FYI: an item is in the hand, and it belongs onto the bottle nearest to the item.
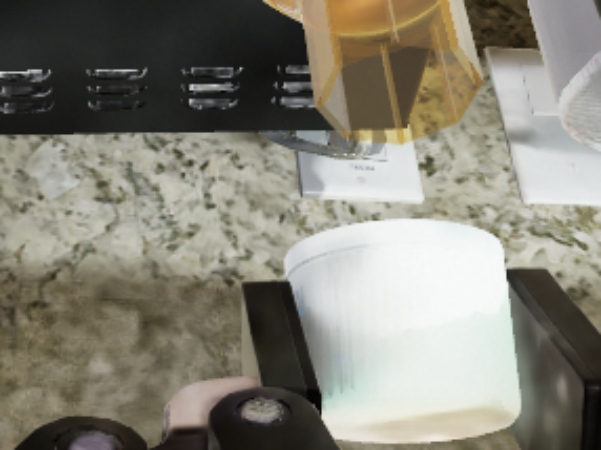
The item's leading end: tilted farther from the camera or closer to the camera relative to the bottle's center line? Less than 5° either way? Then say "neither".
Closer
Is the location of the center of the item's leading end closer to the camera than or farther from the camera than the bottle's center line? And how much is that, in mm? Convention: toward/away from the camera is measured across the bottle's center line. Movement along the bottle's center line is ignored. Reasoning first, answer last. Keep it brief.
Leading end at (391, 256), bottle at (398, 95)
Gap along the axis ≈ 28.4 mm
Pushed straight on, it lands at (364, 109)
Its miss has a component of 7.1 px farther from the camera
Scale that way ≈ 3.87 px/mm
Offset = 7.1 / 3.87 = 1.8 mm
Answer: 1.8 mm farther
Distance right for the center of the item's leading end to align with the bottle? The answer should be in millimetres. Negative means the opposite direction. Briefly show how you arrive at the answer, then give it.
Leading end at (391, 256), bottle at (398, 95)
Gap along the axis ≈ 28.4 mm
Pushed straight on, it lands at (364, 109)
Its miss has a component of 36.3 px left
Scale that way ≈ 6.29 px/mm
Offset = 36.3 / 6.29 = 5.8 mm
Answer: 5.8
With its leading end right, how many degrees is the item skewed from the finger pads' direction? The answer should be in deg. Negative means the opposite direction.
3
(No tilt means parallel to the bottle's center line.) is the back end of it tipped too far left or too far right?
left
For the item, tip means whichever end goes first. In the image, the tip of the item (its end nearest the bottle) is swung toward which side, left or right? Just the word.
right
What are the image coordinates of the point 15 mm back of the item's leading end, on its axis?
(397, 355)
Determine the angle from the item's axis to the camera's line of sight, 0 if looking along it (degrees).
70
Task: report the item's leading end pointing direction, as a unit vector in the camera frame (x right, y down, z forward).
[0.02, -0.91, 0.41]
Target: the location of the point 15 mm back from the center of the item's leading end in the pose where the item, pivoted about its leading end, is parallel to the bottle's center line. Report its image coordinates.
(407, 347)
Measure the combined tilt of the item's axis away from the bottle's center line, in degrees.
13
